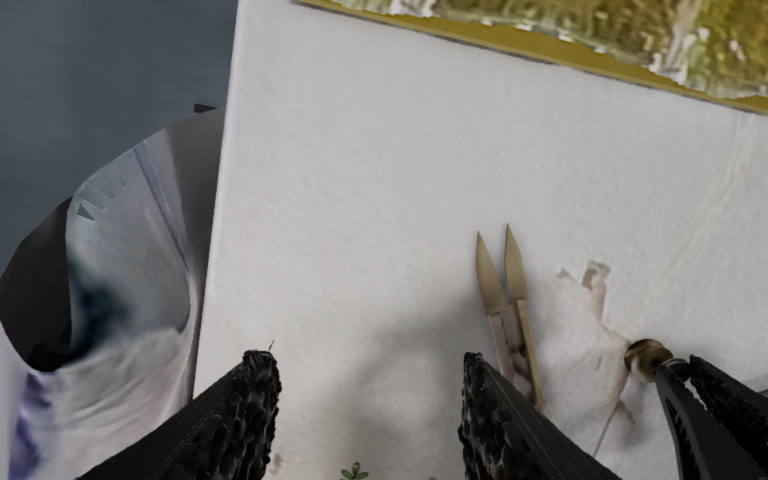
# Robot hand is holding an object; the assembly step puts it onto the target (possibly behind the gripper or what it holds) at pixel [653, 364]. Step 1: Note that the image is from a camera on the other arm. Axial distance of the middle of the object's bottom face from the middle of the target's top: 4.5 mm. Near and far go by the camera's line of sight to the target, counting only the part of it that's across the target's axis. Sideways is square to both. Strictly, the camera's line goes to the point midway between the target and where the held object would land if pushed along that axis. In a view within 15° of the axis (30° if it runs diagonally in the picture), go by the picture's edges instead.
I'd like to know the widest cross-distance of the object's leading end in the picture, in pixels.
33
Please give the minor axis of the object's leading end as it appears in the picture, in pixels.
21
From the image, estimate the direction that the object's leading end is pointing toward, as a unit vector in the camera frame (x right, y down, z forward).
[-0.05, -0.45, 0.89]
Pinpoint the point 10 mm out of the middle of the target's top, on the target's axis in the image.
(663, 375)
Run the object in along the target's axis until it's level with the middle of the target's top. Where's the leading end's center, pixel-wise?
(667, 364)
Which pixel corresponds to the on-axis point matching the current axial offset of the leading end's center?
(657, 369)
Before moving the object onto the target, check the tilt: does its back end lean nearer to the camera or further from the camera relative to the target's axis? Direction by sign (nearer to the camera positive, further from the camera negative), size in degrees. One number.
-9
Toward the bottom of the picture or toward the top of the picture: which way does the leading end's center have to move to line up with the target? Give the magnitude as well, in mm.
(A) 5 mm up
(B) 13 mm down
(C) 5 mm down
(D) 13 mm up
C
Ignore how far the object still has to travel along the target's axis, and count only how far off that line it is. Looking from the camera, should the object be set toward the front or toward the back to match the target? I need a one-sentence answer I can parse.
It should be set toward the front.
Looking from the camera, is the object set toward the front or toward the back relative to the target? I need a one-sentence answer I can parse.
It is set toward the back.
